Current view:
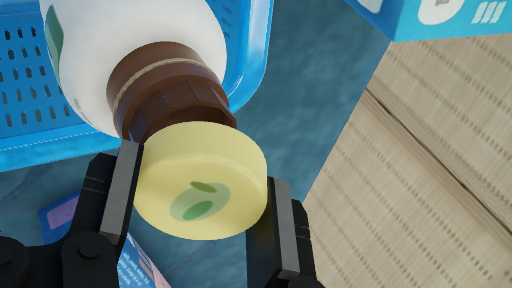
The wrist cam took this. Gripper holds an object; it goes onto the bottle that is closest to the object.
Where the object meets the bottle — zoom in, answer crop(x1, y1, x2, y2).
crop(90, 40, 300, 250)
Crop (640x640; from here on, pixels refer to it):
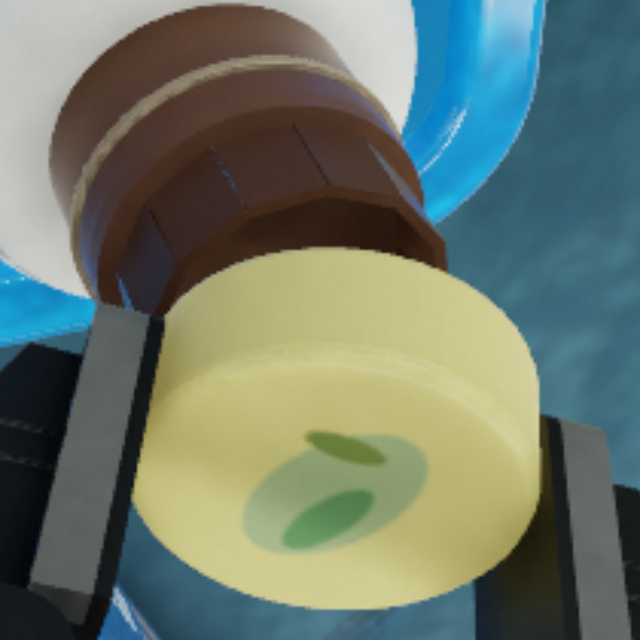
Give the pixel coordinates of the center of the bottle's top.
[303, 318]
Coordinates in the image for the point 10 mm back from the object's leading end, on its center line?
[337, 457]
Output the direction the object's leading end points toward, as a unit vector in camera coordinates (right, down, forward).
[0.00, -0.71, 0.70]
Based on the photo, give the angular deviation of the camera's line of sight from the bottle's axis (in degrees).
44.5°
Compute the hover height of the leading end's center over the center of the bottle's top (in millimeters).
10.9 mm
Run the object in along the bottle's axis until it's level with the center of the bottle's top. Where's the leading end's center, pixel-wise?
[307, 317]
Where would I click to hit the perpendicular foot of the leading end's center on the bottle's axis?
[339, 383]
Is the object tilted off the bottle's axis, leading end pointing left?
No
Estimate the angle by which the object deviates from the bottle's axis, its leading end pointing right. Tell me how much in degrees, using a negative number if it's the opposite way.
24.4
